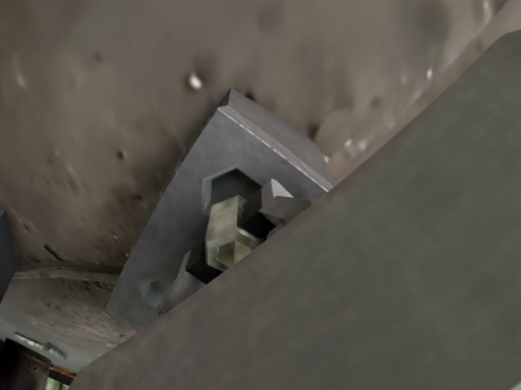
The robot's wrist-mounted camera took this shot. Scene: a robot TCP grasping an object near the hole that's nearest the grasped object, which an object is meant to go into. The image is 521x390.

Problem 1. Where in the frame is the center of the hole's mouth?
(233, 200)

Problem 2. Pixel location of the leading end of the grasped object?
(236, 219)

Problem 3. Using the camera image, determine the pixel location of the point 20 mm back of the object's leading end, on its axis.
(234, 251)

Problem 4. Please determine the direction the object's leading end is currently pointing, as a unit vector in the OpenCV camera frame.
[-0.05, -0.49, 0.87]

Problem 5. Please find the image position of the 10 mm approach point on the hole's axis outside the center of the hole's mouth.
(229, 210)

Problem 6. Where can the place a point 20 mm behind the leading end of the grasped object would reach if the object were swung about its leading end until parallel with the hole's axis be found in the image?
(229, 245)

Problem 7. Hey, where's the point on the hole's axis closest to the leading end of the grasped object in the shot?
(232, 203)

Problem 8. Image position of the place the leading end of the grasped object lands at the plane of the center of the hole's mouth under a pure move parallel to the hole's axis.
(237, 216)

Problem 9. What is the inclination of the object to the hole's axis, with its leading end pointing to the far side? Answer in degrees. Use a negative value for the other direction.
-6

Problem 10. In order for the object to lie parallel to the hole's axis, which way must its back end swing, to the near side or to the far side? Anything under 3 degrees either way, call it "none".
near side

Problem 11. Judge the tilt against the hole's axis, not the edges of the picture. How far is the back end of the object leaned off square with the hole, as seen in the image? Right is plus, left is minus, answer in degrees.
8°

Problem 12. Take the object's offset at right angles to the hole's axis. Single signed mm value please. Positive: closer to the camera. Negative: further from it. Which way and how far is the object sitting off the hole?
-6.6

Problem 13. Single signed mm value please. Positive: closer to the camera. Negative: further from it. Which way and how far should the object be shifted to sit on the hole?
6.6
